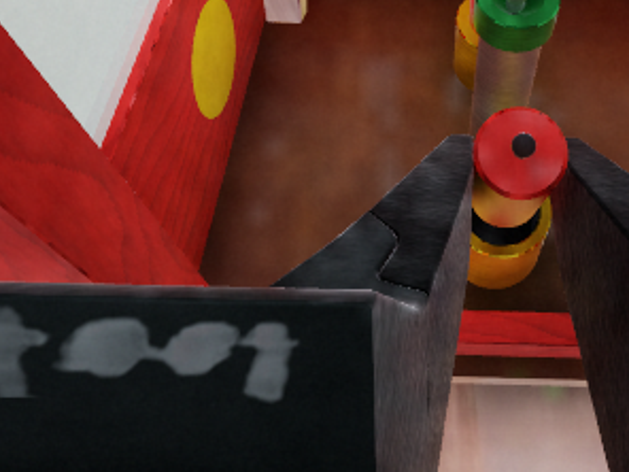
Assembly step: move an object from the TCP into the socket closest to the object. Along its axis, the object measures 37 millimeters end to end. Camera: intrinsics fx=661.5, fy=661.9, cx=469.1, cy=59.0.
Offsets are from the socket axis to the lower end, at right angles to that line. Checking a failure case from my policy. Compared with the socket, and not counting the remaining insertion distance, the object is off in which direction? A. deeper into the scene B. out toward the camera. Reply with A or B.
A

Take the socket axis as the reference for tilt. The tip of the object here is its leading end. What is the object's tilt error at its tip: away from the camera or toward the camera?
The tip is off by 15° away from the camera.
